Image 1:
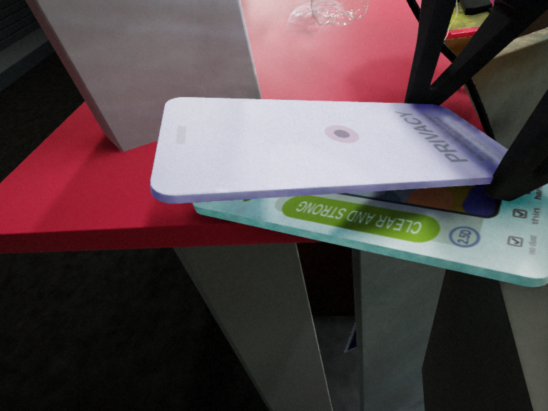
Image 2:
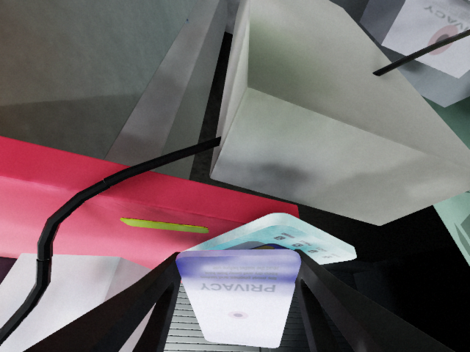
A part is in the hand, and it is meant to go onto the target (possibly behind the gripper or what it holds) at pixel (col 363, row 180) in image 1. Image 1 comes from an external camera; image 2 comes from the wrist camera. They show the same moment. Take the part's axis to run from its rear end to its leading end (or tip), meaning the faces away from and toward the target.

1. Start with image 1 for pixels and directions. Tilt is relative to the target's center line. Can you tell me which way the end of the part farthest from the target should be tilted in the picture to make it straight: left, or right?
Left

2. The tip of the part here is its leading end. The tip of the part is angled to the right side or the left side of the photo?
It is angled to the left side.

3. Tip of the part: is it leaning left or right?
Left.

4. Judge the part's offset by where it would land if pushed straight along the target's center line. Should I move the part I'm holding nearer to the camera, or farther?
I should move it farther.

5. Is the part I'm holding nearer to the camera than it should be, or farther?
It's nearer than it should be.

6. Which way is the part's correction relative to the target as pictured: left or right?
Right

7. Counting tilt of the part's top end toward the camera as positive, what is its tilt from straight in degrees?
-6°

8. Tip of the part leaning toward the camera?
Yes

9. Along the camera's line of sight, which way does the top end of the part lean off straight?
Away from the camera
